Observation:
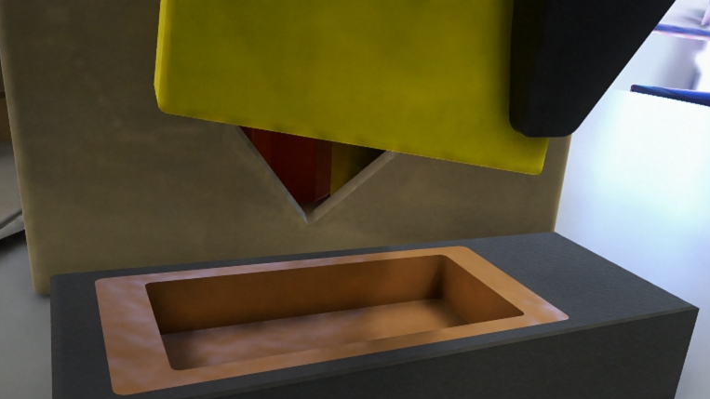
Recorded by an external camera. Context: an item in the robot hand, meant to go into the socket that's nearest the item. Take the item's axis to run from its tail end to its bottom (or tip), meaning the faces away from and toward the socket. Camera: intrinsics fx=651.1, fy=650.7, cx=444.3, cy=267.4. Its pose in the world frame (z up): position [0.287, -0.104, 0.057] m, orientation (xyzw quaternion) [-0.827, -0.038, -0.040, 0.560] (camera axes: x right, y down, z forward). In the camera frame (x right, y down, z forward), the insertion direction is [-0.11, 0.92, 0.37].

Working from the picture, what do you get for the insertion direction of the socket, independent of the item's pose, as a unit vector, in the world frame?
[0.00, 0.00, -1.00]
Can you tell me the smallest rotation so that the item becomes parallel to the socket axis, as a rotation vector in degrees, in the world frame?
[6, -6, 0]
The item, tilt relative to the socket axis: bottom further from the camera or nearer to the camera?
Nearer
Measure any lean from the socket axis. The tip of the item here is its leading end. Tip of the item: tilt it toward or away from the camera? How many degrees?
Away, 5°
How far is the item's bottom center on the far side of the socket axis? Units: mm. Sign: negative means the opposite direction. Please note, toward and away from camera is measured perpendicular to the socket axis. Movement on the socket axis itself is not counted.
0
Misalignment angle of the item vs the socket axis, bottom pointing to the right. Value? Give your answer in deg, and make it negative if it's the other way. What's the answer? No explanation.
-7
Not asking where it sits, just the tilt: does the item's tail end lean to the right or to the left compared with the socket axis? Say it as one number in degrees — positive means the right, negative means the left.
+7
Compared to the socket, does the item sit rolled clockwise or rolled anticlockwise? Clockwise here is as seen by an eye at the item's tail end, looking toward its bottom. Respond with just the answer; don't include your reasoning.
Clockwise
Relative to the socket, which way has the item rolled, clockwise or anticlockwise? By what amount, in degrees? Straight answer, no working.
6° clockwise
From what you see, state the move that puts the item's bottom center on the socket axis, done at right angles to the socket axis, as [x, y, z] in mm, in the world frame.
[-0.2, 0.1, 0.0]
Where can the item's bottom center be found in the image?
(349, 134)
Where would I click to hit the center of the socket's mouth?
(339, 299)
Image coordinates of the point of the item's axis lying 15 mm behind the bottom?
(365, 42)
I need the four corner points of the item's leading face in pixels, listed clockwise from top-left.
(153, 90), (468, 147), (543, 177), (156, 112)
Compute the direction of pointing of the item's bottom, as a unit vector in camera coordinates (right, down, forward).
[-0.21, 0.94, 0.26]
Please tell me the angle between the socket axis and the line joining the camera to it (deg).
65
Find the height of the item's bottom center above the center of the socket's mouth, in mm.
31
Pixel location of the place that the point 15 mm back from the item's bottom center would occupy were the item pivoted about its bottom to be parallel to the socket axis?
(354, 40)
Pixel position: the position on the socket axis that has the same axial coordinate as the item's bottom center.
(348, 133)
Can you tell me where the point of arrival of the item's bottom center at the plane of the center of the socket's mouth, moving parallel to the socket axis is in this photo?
(340, 299)
